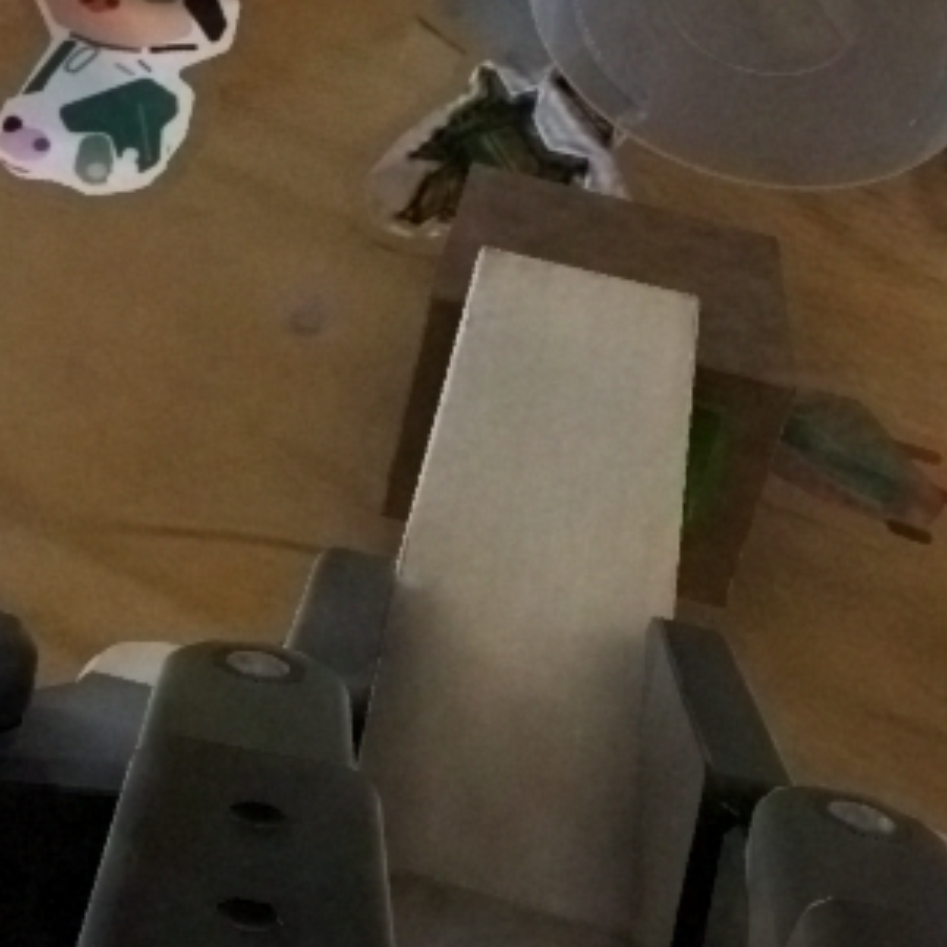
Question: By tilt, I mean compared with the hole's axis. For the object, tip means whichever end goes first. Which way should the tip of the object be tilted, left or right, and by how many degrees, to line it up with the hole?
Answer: Left, 2 degrees
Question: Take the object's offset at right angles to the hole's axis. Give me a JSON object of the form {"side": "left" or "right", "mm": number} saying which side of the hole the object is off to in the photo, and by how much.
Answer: {"side": "left", "mm": 3.5}
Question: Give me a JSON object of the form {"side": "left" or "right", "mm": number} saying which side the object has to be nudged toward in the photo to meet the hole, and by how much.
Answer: {"side": "right", "mm": 3.5}
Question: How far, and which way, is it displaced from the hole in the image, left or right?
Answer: 3.5 mm left
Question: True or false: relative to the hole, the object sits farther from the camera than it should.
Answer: False
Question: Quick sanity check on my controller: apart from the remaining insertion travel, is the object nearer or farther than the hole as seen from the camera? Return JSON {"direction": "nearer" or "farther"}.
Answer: {"direction": "nearer"}
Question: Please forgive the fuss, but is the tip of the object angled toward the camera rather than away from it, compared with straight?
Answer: Yes
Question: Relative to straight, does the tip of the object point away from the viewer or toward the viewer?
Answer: toward
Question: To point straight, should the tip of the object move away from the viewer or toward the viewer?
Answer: away
